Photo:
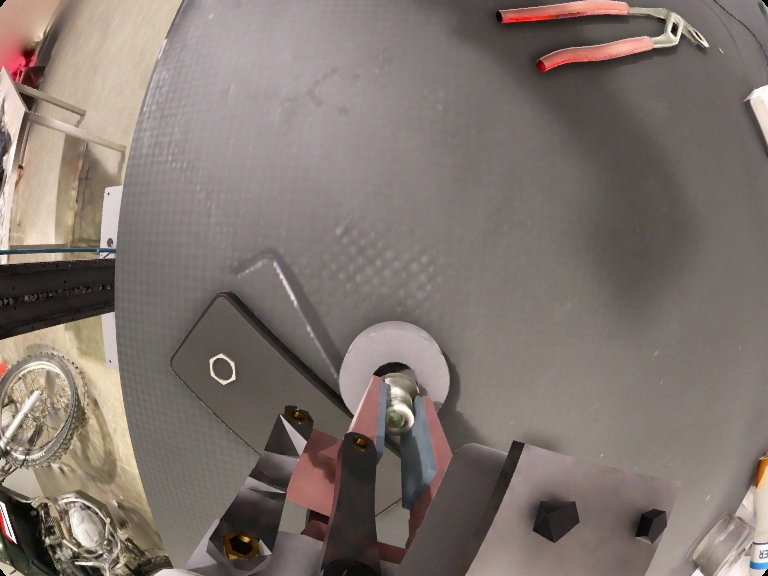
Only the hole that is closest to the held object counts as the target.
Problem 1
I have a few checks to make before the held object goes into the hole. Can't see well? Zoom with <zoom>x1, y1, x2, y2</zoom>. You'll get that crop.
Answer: <zoom>350, 340, 450, 440</zoom>
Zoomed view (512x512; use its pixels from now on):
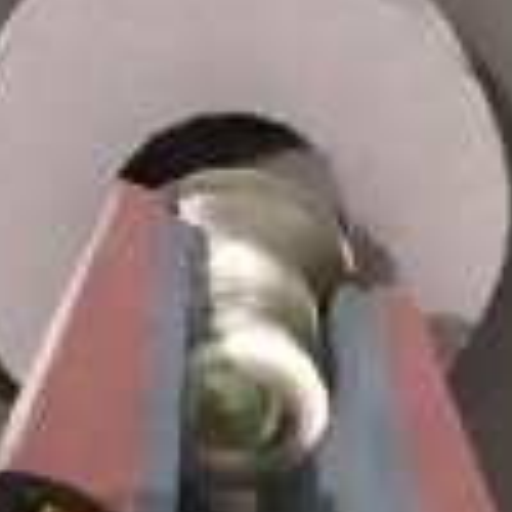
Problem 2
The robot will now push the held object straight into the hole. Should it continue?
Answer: Not yet. Move the held object 2.2 mm closer to the camera. Then push it straight in.
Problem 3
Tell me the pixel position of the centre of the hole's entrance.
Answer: (228, 225)
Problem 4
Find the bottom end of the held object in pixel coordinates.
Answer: (232, 278)
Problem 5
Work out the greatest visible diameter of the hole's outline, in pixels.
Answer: 243 px
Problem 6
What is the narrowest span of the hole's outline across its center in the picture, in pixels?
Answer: 217 px
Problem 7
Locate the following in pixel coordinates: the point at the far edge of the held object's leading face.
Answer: (235, 385)
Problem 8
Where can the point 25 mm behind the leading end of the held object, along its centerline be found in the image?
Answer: (233, 398)
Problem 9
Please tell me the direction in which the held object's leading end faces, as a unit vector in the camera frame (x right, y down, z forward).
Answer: [0.03, -0.10, 0.99]
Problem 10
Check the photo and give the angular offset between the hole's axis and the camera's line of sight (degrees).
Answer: 22 deg
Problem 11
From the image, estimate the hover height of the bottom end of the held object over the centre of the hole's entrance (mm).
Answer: 8.9 mm
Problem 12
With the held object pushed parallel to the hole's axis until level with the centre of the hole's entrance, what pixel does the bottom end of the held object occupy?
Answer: (230, 244)
